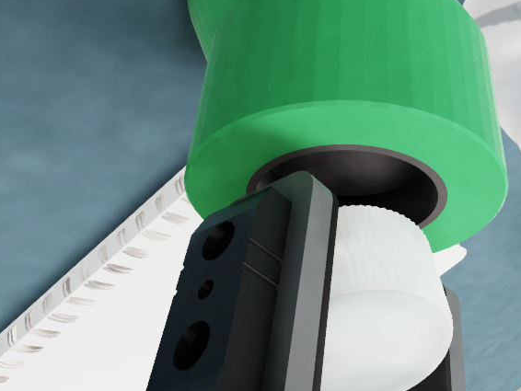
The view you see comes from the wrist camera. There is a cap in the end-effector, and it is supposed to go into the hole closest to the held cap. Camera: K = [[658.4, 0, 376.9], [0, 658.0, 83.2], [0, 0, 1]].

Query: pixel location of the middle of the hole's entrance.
(347, 200)
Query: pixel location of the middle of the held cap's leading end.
(343, 269)
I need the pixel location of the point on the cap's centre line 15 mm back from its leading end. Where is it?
(356, 340)
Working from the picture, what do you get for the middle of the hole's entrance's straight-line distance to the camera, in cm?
12.8 cm
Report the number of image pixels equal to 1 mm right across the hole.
5.2
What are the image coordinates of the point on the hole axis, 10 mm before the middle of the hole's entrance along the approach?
(346, 249)
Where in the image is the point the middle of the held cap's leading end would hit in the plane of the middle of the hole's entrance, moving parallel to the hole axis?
(345, 208)
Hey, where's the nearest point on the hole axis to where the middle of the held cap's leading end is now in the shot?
(345, 261)
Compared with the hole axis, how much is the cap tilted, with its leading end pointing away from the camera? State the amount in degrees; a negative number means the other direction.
17
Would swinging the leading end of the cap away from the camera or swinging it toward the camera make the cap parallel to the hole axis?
Toward
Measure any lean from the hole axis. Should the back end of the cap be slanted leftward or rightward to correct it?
It should be slanted leftward.
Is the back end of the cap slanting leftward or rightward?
It slants rightward.
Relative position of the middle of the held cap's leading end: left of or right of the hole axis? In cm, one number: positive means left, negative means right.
0.04
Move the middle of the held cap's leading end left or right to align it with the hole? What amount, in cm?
Right, 0.04 cm
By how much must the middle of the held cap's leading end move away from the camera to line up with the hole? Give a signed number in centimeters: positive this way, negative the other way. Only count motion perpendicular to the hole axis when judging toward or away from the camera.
-0.35
